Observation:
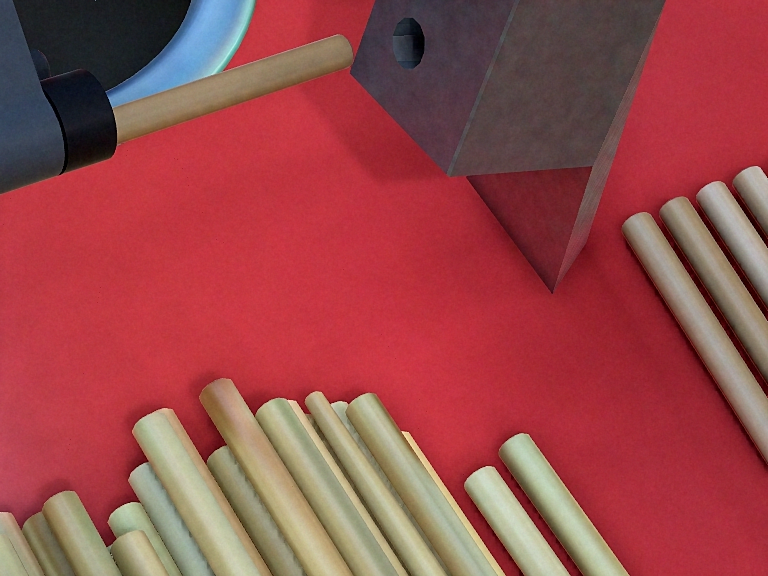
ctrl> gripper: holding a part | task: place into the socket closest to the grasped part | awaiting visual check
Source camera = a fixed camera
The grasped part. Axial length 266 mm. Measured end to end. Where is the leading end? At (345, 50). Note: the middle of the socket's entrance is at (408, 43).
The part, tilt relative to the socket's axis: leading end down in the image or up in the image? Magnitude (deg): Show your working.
Leading end at (345, 50)
30 mm back along its center line: (213, 93)
If it were straight, that would be at (214, 54)
The difference has a component of 39.5 px down in the image
At about 5.42 px/mm, that's 39.5 / 5.42 = 7.3 mm
Its rear end leans asin(7.3 / 30) = 14° that way, so its leading end points up in the image
=> 14° up

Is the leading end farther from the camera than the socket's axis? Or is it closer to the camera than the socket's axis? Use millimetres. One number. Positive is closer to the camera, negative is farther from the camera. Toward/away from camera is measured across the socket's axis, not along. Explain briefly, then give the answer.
Leading end at (345, 50), socket at (408, 43)
Gap along the axis ≈ 8.7 mm
Pushed straight in, it lands at (380, 49)
Its miss has a component of 28.1 px farther from the camera
Scale that way ≈ 3.16 px/mm
Offset = 28.1 / 3.16 = 8.9 mm
=> -8.9

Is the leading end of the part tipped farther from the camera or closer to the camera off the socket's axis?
closer
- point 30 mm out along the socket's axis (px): (280, 46)
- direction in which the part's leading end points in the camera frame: [0.81, -0.32, 0.50]
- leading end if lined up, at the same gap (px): (372, 44)
